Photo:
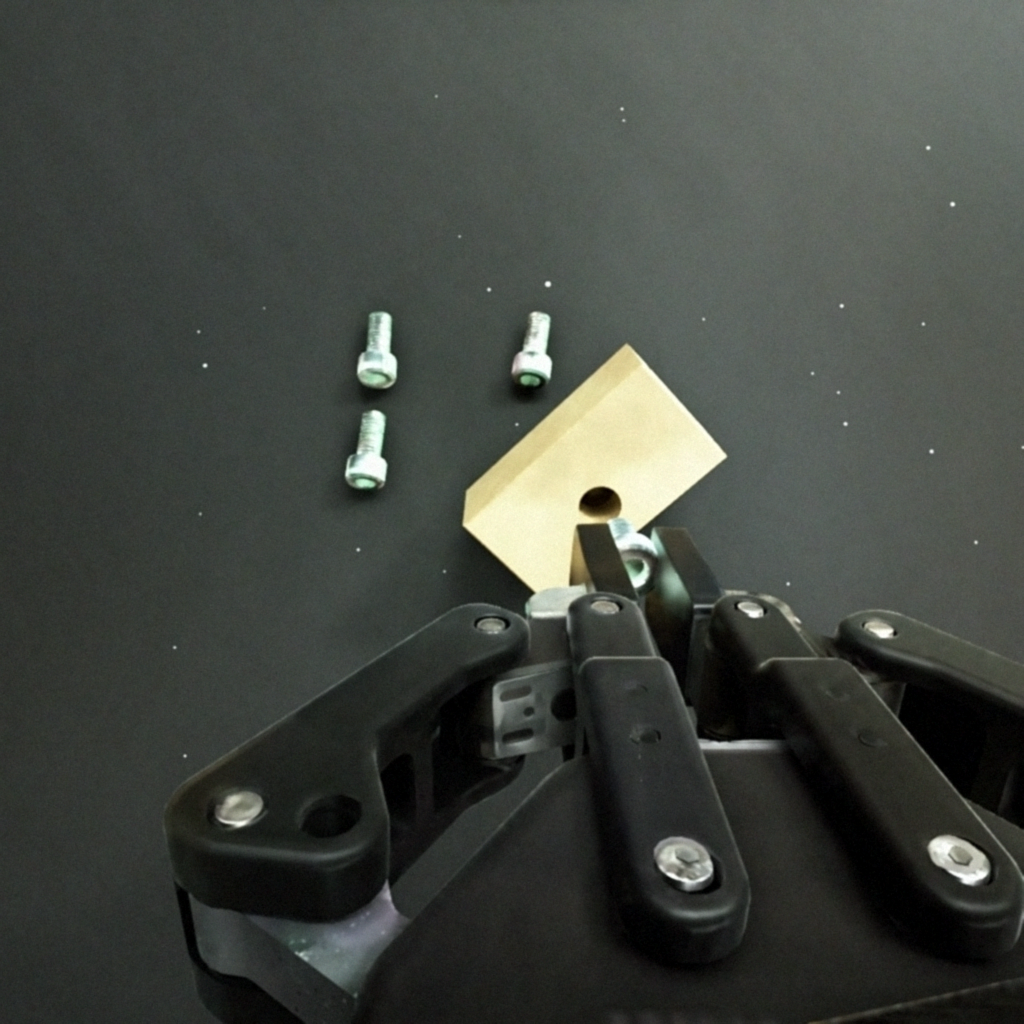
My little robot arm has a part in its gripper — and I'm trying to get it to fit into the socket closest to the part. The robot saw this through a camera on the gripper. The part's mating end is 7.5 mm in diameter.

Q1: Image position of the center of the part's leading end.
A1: [618, 532]

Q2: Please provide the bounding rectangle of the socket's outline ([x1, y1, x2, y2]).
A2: [578, 486, 622, 526]

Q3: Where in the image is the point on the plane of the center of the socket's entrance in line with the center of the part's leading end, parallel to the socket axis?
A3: [608, 504]

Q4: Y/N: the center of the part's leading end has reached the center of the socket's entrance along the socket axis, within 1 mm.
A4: no

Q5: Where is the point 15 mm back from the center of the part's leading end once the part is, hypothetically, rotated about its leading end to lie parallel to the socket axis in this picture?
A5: [628, 560]

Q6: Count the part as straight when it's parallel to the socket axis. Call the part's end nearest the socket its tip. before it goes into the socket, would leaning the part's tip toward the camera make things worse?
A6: no

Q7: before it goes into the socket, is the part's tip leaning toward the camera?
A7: no

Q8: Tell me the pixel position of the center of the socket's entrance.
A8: [600, 506]

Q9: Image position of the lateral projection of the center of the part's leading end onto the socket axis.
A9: [609, 535]

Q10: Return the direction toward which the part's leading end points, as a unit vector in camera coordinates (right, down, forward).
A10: [0.00, -0.32, 0.95]

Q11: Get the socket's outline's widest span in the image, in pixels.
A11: 44

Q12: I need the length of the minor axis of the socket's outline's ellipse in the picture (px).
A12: 40

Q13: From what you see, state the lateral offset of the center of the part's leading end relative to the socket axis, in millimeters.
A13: 2.2
